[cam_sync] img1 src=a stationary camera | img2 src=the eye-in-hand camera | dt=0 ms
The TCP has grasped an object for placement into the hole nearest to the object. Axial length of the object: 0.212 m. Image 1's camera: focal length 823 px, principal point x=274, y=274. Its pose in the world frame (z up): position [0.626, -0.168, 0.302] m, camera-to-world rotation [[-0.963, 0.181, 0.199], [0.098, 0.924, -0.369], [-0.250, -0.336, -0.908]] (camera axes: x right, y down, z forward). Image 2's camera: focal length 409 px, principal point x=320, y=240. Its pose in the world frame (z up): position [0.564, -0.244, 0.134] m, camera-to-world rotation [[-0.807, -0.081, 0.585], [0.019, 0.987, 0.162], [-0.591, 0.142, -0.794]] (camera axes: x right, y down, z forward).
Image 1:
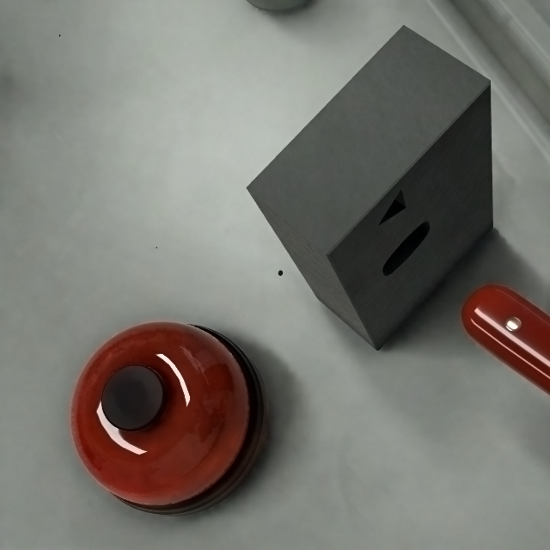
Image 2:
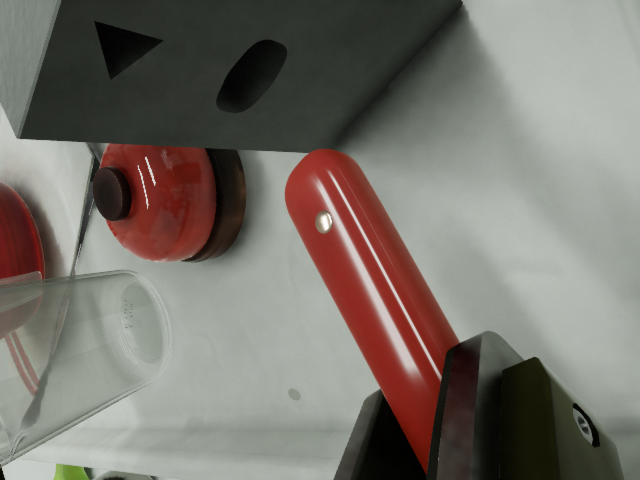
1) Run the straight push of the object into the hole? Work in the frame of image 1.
Not yet. Swing the object's back end 2° toward the bottom of the picture and 9° away from the viewer, pivoting on its leading end. Then guide it straight in.
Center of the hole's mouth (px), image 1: x=406, y=248
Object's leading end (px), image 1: x=469, y=298
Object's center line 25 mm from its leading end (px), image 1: x=537, y=347
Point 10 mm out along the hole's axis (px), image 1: x=431, y=268
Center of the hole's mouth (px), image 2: x=251, y=79
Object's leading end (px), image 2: x=307, y=160
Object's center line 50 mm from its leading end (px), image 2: x=423, y=376
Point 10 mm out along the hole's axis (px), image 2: x=272, y=110
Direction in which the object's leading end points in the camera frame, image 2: [-0.42, -0.83, 0.37]
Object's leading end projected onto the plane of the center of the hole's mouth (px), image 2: x=252, y=79
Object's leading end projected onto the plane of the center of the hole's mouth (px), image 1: x=406, y=249
